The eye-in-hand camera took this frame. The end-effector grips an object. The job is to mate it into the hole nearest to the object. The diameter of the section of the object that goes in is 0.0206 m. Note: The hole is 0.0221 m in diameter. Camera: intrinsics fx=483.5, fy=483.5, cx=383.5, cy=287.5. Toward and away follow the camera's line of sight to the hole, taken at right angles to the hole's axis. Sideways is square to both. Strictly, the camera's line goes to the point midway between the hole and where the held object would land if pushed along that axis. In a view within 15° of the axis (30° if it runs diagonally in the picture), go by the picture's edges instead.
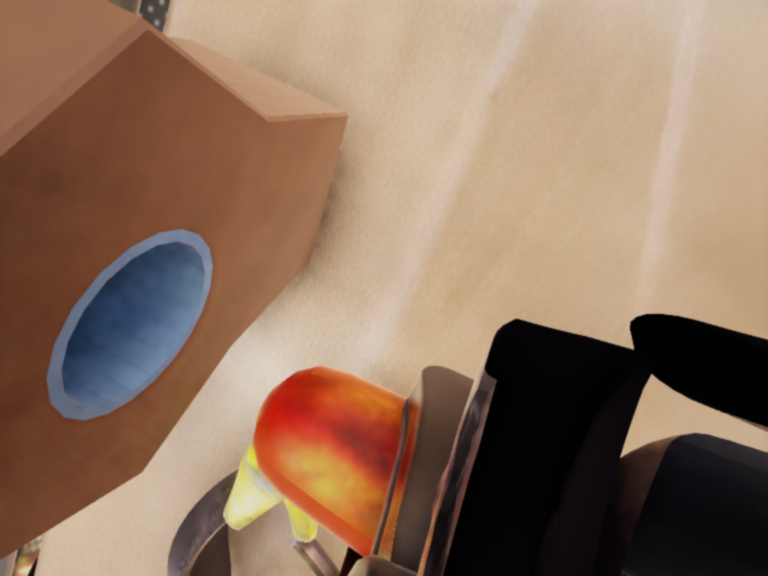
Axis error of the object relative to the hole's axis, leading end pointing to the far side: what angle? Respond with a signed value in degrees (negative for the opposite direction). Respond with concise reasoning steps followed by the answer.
Leading end at (270, 401)
10 mm back along its center line: (327, 437)
If it were straight, that would be at (329, 435)
The difference has a component of 0.3 px to the near side
At about 0.65 px/mm, that's 0.3 / 0.65 = 0.5 mm
Its rear end leans asin(0.5 / 10) = 3° that way, so its leading end points to the far side
So: 3
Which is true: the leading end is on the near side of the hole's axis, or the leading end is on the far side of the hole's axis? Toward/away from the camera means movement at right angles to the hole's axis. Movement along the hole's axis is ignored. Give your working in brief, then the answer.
Leading end at (270, 401), hole at (144, 324)
Gap along the axis ≈ 15.1 mm
Pushed straight in, it lands at (184, 353)
Its miss has a component of 49.7 px to the far side
Scale that way ≈ 3.38 px/mm
Offset = 49.7 / 3.38 = 14.7 mm
So: Far side
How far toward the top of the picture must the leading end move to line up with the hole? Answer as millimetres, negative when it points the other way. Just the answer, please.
0.7
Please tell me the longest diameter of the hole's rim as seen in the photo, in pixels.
195 px
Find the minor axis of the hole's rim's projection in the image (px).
96 px
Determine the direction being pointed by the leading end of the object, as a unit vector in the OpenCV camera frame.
[-0.87, -0.46, 0.19]
